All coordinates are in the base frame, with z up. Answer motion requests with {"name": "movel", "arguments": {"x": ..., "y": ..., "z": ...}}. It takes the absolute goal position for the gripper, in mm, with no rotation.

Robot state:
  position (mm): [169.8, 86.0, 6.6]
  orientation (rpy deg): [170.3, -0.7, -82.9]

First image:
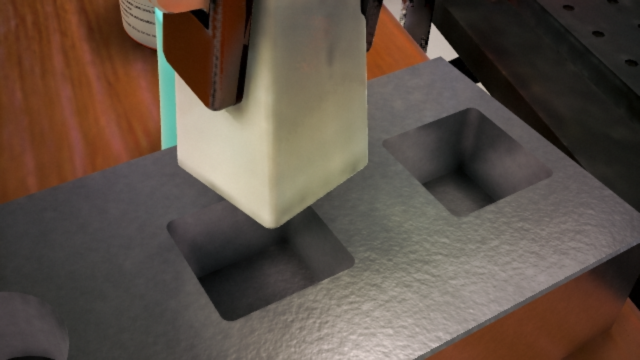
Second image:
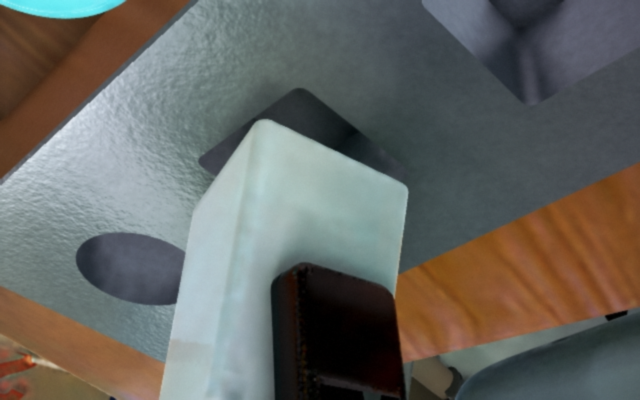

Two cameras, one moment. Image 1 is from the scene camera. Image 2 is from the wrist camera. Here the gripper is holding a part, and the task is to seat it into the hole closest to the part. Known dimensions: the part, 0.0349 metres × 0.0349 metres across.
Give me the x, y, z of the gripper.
[169.8, 86.0, 6.6]
